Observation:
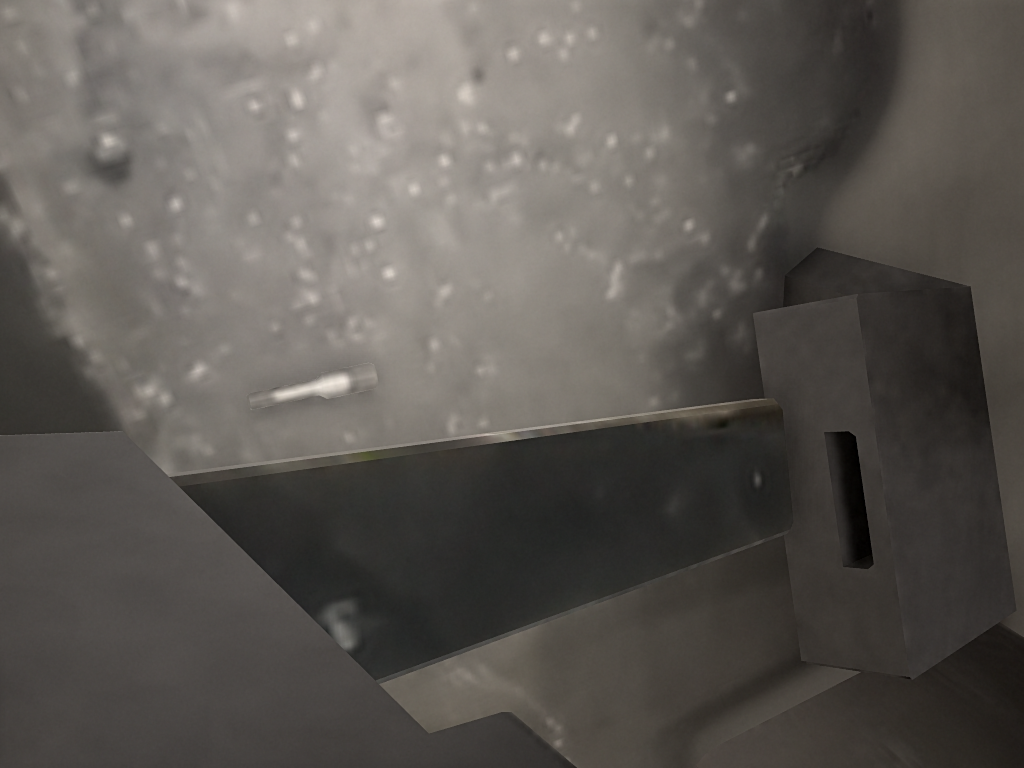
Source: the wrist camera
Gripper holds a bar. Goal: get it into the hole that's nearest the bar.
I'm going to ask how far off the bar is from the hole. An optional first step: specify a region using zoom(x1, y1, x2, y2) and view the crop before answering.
zoom(290, 168, 890, 768)
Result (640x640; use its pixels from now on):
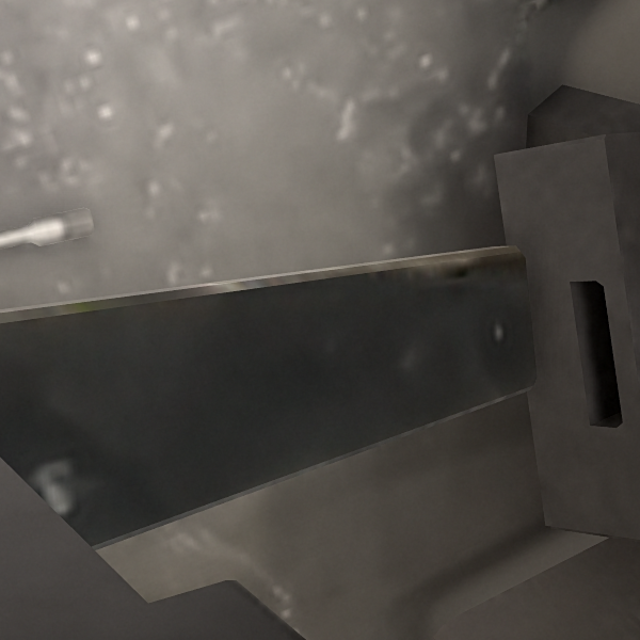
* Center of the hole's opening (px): (596, 353)
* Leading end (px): (521, 314)
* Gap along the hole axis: 15.5 mm
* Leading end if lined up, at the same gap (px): (546, 371)
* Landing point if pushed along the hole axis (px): (571, 300)

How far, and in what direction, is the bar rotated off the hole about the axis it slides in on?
2 degrees clockwise

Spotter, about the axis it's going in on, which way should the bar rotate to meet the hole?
Counterclockwise

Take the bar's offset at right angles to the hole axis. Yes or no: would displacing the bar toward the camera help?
Yes

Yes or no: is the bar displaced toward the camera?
No

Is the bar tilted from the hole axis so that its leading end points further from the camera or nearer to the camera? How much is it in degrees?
0°

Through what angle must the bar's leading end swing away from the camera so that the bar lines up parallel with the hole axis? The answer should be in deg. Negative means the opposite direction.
0
